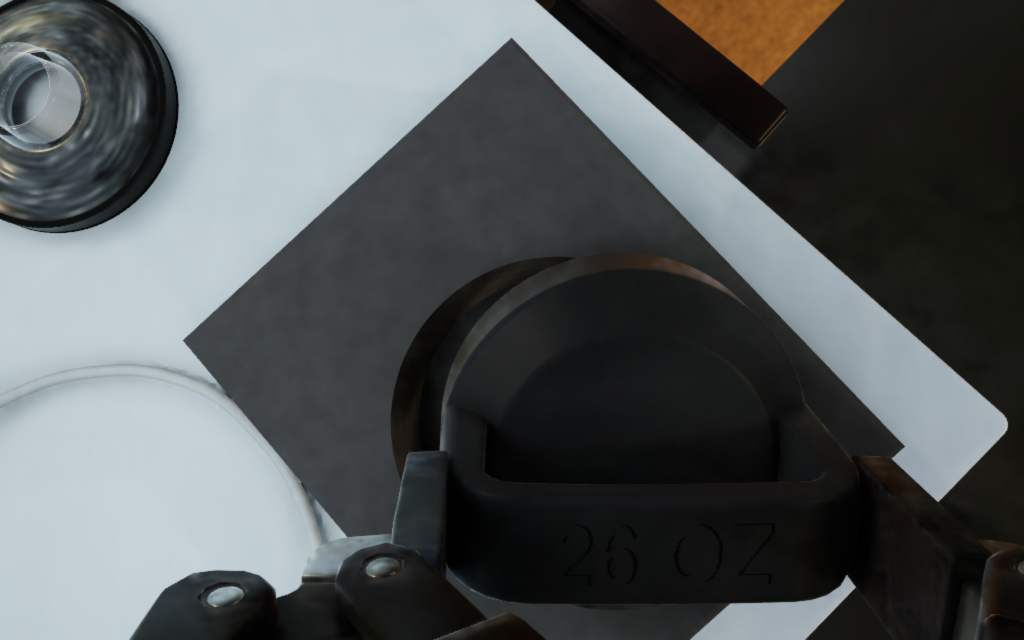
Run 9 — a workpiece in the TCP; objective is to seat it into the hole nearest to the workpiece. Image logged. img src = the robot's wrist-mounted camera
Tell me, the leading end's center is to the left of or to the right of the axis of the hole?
right
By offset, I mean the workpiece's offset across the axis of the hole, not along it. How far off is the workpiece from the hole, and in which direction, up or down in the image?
0.8 mm up
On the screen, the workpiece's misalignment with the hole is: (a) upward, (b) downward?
(a) upward
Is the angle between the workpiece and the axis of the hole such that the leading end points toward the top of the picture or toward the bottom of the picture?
up
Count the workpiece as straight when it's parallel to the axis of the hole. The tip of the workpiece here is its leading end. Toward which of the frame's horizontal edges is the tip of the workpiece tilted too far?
Toward the top edge
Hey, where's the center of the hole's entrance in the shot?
(554, 422)
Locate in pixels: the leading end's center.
(614, 420)
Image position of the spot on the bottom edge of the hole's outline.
(555, 593)
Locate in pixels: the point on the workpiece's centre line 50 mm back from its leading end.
(658, 536)
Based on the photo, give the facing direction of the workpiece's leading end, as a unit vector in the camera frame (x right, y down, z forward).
[-0.04, -0.28, 0.96]
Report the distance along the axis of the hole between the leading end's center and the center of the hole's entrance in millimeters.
Unclear when looking along the axis: roughly 4 to 27 mm. A look from the side would settle it.
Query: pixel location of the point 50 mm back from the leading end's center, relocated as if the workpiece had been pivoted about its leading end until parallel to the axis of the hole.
(616, 429)
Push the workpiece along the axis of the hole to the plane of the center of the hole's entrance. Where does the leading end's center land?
(613, 419)
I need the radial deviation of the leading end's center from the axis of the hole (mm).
13.9 mm
